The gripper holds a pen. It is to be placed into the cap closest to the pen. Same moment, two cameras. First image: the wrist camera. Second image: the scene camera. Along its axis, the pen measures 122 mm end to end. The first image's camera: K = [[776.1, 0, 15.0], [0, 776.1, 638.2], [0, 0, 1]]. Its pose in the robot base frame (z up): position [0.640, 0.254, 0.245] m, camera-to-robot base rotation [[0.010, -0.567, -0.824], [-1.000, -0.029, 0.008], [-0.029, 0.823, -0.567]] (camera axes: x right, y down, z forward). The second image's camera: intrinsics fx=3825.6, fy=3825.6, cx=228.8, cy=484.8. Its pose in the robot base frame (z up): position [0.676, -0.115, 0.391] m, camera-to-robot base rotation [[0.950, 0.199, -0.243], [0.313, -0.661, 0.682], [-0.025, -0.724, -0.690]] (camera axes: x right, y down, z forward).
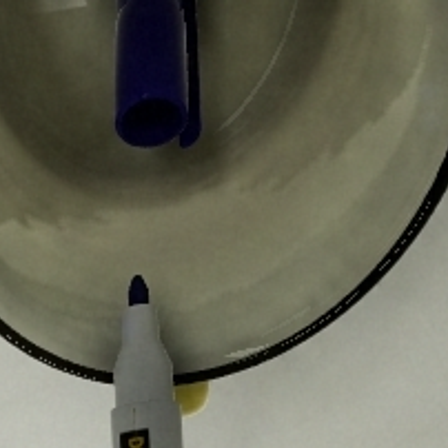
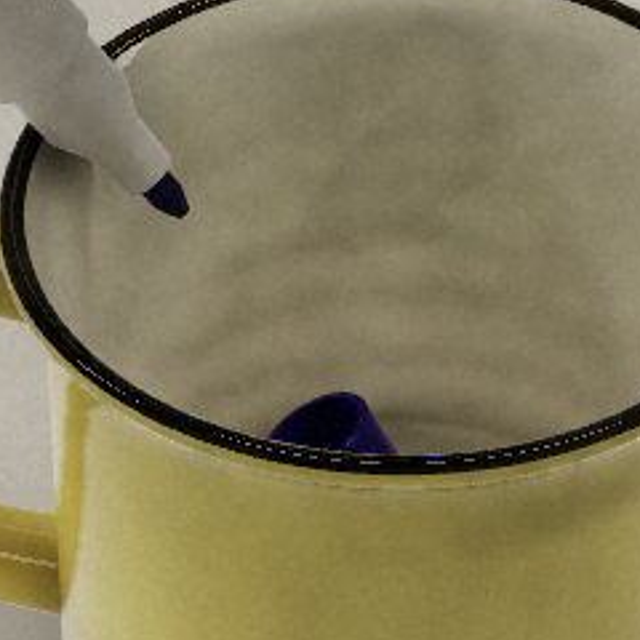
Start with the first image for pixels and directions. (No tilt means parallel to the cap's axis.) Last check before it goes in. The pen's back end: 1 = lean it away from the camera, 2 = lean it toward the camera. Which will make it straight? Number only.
2
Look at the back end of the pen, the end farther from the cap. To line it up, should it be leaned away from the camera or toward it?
Toward it
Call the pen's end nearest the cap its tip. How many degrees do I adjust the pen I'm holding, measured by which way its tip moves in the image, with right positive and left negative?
3°
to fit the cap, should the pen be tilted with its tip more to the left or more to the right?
right
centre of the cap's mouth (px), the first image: [151, 122]
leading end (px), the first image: [137, 274]
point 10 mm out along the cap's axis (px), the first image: [151, 165]
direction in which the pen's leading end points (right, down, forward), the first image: [-0.07, -1.00, -0.04]
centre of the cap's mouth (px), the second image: [313, 432]
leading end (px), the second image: [185, 215]
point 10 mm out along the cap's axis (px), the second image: [275, 375]
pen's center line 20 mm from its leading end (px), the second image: [84, 105]
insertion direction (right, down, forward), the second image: [0.49, 0.71, 0.50]
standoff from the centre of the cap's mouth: 34.6 mm
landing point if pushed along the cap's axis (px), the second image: [318, 416]
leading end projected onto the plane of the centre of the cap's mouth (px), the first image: [135, 123]
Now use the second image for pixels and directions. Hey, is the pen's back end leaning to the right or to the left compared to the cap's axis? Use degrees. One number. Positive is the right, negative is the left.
-8
